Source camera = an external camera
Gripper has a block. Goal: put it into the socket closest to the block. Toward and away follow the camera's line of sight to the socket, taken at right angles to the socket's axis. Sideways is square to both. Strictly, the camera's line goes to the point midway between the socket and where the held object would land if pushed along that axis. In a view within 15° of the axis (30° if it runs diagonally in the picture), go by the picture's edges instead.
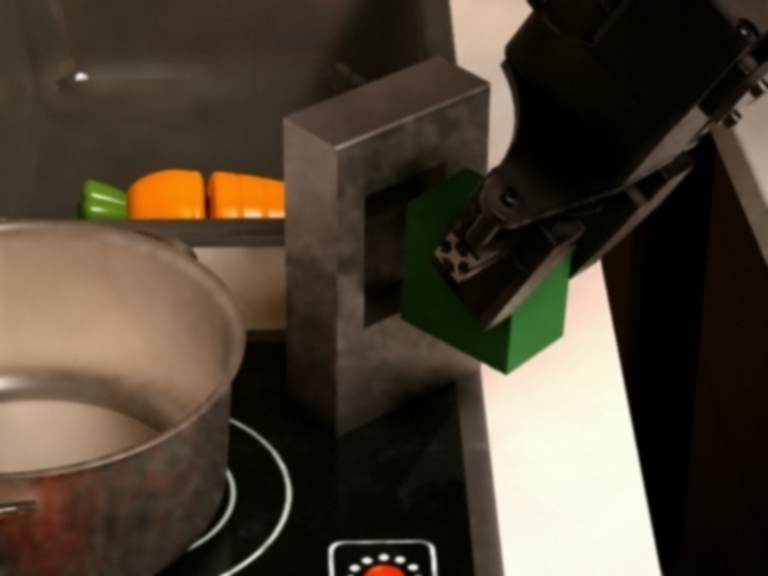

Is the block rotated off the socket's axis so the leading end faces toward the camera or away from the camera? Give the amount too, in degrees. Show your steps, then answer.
Leading end at (432, 243)
30 mm back along its center line: (518, 286)
If it were straight, that would be at (507, 287)
The difference has a component of 10.1 px away from the camera
At about 2.25 px/mm, that's 10.1 / 2.25 = 4.5 mm
Its tail end leans asin(4.5 / 30) = 9° that way, so its leading end points toward the camera
Answer: toward, 9°
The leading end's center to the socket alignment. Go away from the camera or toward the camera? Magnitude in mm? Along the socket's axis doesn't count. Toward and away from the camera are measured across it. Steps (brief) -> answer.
Leading end at (432, 243), socket at (404, 245)
Gap along the axis ≈ 3.8 mm
Pushed straight in, it lands at (423, 237)
Its miss has a component of 12.1 px away from the camera
Scale that way ≈ 2.3 px/mm
Offset = 12.1 / 2.3 = 5.3 mm
Answer: toward, 5.3 mm
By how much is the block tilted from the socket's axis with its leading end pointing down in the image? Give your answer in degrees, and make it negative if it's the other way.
4
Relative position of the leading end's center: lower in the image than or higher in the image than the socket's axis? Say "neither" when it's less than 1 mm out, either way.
higher
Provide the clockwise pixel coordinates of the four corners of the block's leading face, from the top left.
(406, 202), (466, 166), (457, 281), (399, 319)
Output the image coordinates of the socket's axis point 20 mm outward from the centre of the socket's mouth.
(453, 275)
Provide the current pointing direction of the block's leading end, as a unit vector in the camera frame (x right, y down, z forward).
[-0.76, -0.40, 0.51]
